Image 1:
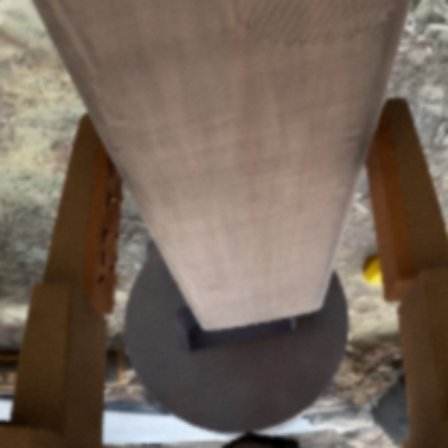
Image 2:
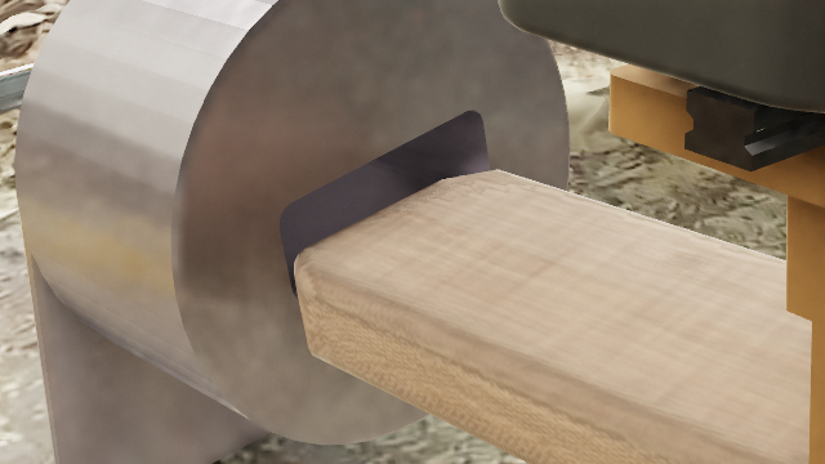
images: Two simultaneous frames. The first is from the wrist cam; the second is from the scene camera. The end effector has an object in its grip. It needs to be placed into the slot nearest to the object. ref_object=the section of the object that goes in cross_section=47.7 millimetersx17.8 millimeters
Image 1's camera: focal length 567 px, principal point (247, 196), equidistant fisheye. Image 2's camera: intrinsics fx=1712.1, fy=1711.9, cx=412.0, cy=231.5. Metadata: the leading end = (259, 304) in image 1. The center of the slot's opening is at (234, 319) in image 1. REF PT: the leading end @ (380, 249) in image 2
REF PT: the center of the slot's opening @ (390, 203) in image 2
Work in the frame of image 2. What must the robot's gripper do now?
Shift the object 8 mm up in the image and 8 mm farther from the camera. Then guide it straight in.

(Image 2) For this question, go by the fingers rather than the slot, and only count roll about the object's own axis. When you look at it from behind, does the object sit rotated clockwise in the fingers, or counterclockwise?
counterclockwise

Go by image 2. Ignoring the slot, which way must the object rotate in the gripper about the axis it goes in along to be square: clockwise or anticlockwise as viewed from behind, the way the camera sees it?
clockwise
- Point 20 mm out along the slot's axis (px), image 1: (230, 307)
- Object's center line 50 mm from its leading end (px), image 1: (255, 264)
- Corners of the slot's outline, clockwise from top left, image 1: (172, 308), (288, 285), (298, 329), (180, 353)
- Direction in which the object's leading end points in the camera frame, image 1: [0.05, 0.43, 0.90]
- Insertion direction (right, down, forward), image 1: [0.05, 0.44, 0.90]
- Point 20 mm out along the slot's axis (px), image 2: (462, 230)
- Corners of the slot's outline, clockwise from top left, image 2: (273, 211), (479, 104), (495, 196), (296, 307)
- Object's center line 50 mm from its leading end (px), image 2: (580, 326)
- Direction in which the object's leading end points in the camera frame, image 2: [-0.63, -0.23, 0.74]
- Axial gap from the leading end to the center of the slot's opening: 10 mm
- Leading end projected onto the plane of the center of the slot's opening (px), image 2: (345, 235)
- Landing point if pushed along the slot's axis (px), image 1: (260, 310)
